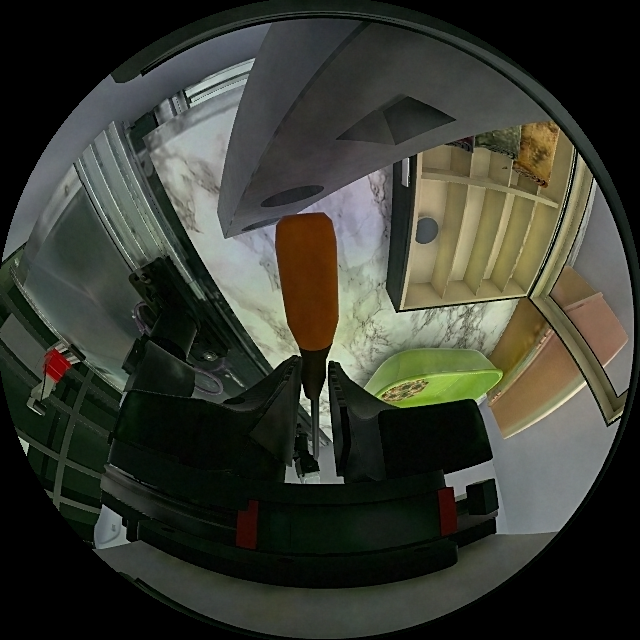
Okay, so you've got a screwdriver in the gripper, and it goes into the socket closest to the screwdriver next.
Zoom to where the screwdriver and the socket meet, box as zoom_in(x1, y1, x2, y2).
zoom_in(200, 100, 490, 390)
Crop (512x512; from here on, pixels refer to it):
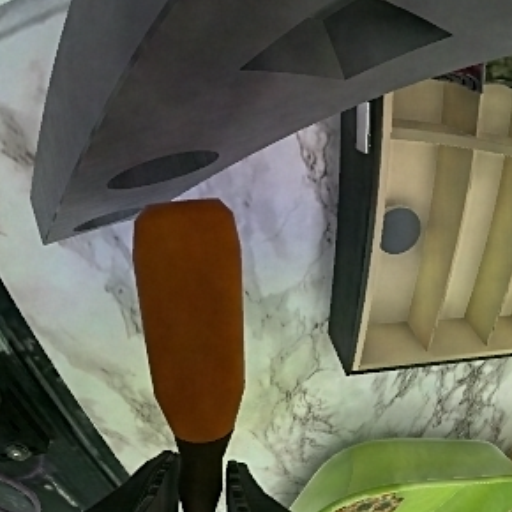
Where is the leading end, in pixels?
(183, 199)
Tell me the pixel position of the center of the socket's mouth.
(163, 170)
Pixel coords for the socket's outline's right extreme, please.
(219, 156)
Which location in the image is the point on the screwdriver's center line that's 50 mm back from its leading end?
(193, 379)
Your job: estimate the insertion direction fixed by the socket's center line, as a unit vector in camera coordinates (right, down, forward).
[-0.26, -0.90, -0.34]
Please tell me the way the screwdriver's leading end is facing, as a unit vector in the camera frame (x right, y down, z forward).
[-0.04, -0.89, -0.46]
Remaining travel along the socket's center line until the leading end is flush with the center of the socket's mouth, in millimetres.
10.5 mm
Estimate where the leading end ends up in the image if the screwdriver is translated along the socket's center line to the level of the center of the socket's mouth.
(172, 161)
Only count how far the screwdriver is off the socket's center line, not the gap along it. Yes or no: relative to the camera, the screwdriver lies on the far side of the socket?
No
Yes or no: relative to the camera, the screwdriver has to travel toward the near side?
No
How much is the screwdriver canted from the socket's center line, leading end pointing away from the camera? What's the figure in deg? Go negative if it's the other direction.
-7.8
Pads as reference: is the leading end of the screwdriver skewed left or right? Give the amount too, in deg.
left, 1.3°
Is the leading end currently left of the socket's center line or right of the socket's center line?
right
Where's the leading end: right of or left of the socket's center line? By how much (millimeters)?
right, 3.0 mm
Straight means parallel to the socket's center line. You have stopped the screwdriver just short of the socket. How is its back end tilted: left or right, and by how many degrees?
Left, 12.4°
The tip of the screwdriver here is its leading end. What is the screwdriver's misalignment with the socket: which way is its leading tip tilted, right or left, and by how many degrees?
Right, 12.4 degrees
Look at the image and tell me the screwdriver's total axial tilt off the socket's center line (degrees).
14.6°
